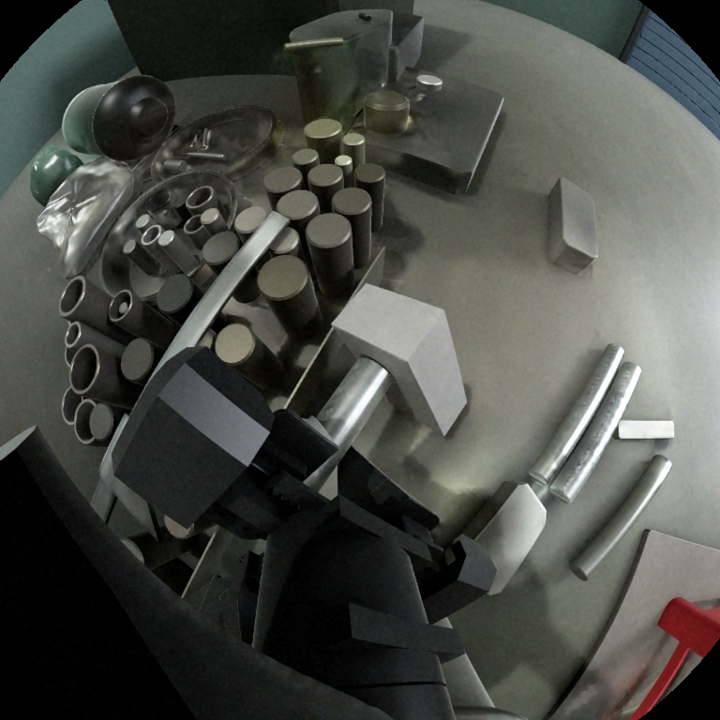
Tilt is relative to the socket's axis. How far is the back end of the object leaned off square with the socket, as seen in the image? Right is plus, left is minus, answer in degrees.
3°

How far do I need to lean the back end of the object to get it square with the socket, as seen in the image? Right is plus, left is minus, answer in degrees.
-3°

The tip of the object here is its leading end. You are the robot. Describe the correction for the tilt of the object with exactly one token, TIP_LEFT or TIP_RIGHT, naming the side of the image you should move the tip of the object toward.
TIP_RIGHT

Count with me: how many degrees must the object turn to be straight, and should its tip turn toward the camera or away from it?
8 degrees, toward the camera.
